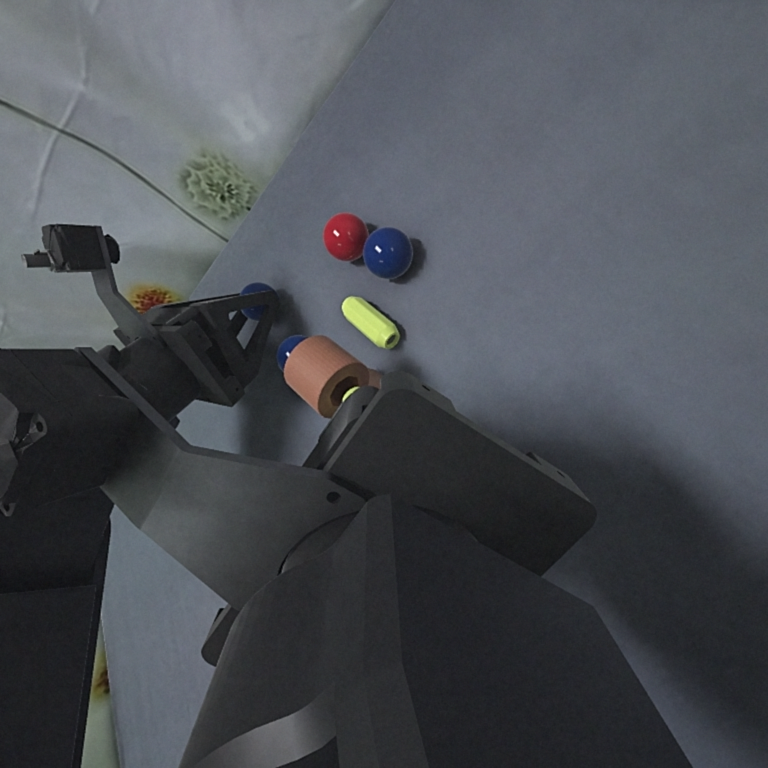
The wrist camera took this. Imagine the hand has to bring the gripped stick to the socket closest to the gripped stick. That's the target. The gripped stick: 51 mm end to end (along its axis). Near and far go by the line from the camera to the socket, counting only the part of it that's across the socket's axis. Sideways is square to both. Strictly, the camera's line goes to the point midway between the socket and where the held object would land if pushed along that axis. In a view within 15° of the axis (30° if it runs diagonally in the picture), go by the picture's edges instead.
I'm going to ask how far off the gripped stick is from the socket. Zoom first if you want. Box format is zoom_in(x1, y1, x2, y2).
zoom_in(290, 350, 390, 450)
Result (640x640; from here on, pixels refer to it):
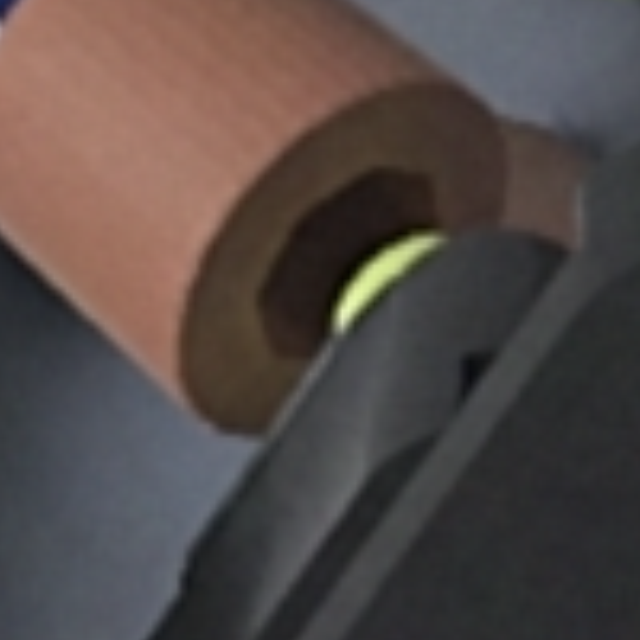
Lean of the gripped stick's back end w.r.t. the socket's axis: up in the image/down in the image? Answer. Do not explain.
down
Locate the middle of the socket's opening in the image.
(351, 265)
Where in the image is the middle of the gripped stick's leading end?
(401, 296)
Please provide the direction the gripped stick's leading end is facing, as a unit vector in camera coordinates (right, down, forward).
[-0.59, -0.59, 0.54]
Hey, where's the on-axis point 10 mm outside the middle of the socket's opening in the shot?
(424, 327)
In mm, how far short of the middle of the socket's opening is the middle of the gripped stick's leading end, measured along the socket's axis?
5.1 mm
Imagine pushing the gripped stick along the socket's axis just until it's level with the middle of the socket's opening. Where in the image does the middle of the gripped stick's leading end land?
(364, 265)
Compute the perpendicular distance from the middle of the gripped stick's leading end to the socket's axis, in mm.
1.7
